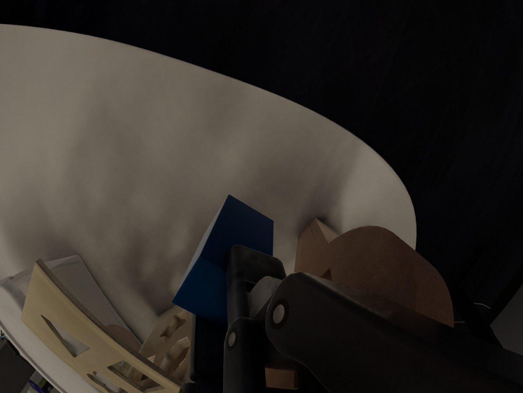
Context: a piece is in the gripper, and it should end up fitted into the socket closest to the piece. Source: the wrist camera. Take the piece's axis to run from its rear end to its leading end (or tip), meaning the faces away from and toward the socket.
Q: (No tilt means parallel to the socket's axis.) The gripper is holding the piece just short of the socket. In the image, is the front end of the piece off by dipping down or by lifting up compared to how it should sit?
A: up
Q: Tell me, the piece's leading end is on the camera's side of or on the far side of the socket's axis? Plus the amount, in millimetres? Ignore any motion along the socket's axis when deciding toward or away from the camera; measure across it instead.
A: far side, 4.5 mm
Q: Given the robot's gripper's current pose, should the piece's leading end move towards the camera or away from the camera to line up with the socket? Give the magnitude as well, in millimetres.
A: towards, 4.5 mm
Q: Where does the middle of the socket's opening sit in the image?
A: x=314, y=324
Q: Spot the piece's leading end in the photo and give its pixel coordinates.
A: x=256, y=270
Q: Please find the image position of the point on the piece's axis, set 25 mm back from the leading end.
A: x=210, y=245
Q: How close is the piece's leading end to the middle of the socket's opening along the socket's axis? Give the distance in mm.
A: 40.1 mm
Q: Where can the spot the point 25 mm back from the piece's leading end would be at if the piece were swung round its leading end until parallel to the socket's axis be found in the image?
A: x=212, y=243
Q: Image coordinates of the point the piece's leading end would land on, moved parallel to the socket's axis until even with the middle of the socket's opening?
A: x=319, y=306
